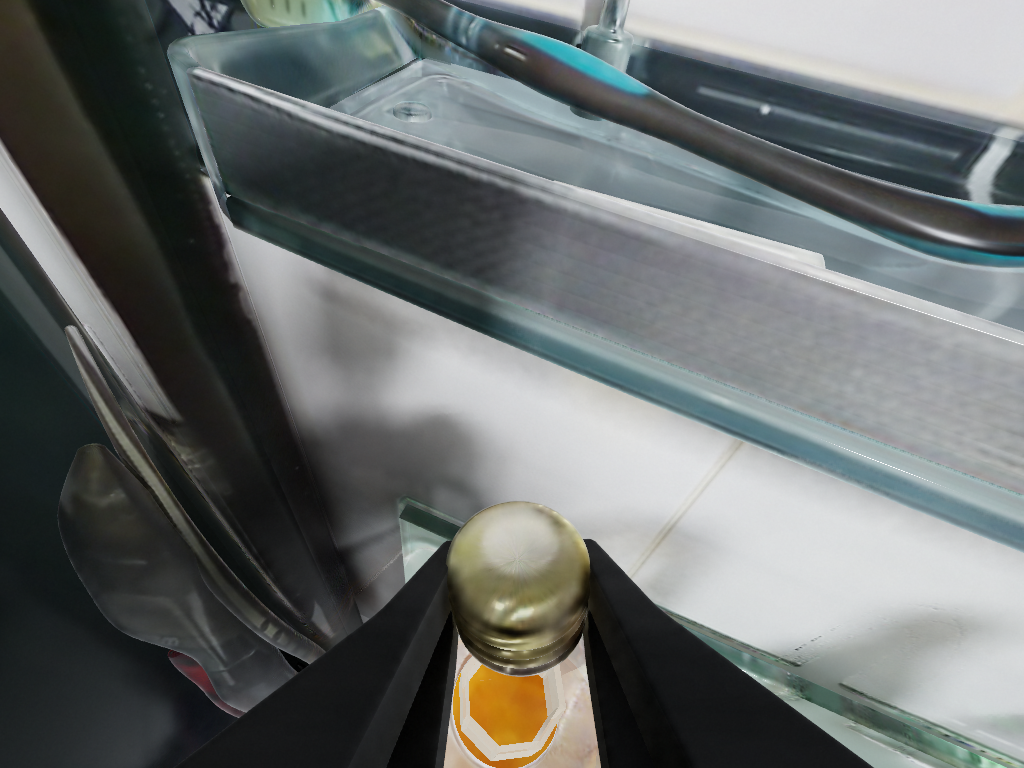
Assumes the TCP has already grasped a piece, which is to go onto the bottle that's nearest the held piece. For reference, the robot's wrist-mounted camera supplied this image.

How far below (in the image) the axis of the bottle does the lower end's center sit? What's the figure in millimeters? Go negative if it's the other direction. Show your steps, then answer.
Lower end at [520, 602], bottle at [513, 687]
Gap along the axis ≈ 12.5 mm
Pushed straight on, it lands at [513, 620]
Its miss has a component of 67.5 px up in the image
Scale that way ≈ 4.92 px/mm
Offset = 67.5 / 4.92 = 13.7 mm
Answer: -13.7
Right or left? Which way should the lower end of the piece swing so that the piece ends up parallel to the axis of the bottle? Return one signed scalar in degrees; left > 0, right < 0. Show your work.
Lower end at [520, 602]
10 mm back along its center line: [520, 581]
If it were straight, that would be at [526, 585]
The difference has a component of 6.5 px left
At about 4.92 px/mm, that's 6.5 / 4.92 = 1.3 mm
Its rear end leans asin(1.3 / 10) = 7° that way, so its lower end points right
Answer: 7
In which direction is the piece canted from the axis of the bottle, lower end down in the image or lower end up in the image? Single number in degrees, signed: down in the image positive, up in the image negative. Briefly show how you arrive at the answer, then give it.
Lower end at [520, 602]
10 mm back along its center line: [520, 581]
If it were straight, that would be at [526, 585]
The difference has a component of 4.3 px up in the image
At about 5.04 px/mm, that's 4.3 / 5.04 = 0.9 mm
Its rear end leans asin(0.9 / 10) = 5° that way, so its lower end points down in the image
Answer: 5
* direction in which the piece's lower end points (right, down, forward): [0.01, 0.73, 0.69]
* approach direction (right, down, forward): [-0.12, 0.66, 0.74]
